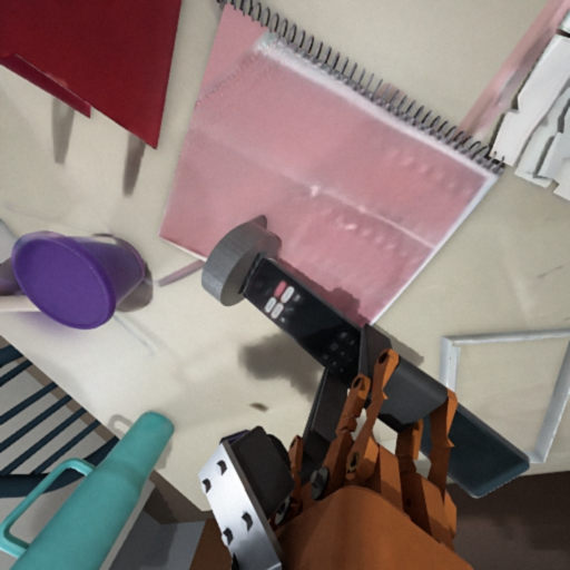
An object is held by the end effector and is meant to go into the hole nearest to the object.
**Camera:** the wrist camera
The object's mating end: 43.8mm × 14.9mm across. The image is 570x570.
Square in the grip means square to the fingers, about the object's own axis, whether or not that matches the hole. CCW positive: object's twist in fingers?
-5°
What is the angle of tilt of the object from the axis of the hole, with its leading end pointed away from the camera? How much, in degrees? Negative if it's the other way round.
3
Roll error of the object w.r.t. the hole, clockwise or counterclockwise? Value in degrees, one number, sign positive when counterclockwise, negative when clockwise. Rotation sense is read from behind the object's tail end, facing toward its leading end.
-5
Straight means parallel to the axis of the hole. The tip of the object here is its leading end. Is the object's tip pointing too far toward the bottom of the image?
No
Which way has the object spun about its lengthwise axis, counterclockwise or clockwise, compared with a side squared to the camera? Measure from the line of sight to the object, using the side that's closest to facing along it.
Counterclockwise
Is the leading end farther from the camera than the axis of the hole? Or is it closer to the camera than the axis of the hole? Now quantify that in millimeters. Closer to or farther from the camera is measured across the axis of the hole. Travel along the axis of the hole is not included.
Unclear from this view: probably between 9 mm closer and 3 mm farther. A closer look or another angle would help.
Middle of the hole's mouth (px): (252, 273)
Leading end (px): (255, 275)
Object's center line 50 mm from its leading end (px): (296, 309)
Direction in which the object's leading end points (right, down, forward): [-0.75, -0.60, 0.27]
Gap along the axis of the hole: 4 mm
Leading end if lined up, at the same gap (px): (255, 275)
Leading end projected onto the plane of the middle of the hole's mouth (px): (252, 272)
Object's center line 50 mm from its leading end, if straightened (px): (298, 307)
